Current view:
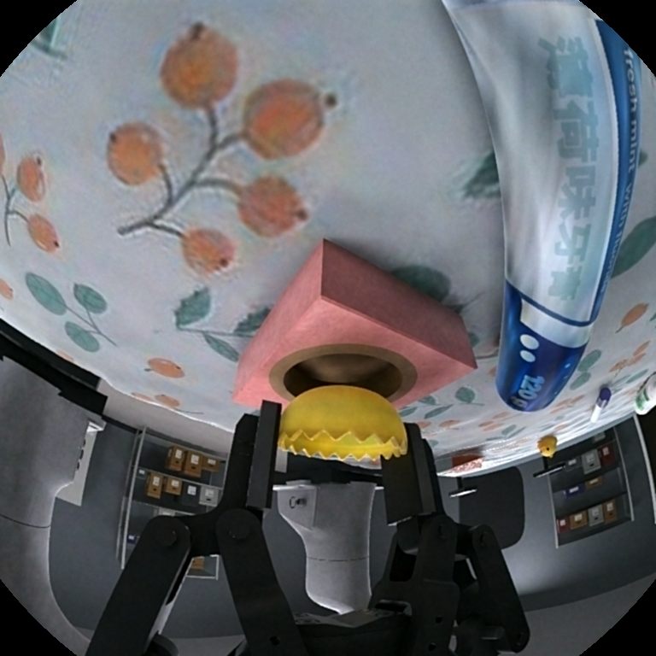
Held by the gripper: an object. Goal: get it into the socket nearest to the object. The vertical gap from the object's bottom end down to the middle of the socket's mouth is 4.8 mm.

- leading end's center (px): [343, 396]
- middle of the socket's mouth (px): [343, 385]
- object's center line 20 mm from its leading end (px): [339, 448]
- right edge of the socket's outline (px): [402, 383]
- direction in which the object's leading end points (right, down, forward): [0.08, -0.83, 0.55]
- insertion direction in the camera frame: [0.01, -0.79, 0.61]
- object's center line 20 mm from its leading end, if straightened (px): [343, 447]
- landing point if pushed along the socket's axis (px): [343, 385]
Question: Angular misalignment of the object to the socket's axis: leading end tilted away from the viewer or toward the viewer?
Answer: toward
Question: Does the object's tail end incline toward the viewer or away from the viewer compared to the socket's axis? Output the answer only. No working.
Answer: away
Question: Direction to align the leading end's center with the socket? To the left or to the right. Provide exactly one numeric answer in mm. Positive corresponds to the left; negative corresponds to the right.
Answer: 0.1
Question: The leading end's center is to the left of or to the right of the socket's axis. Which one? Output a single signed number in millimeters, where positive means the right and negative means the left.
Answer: 0.1
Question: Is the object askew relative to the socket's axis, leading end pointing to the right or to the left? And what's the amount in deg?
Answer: right, 4°
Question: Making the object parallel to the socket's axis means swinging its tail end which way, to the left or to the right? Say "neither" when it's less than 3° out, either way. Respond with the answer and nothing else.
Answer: right
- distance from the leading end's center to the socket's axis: 0.3 mm
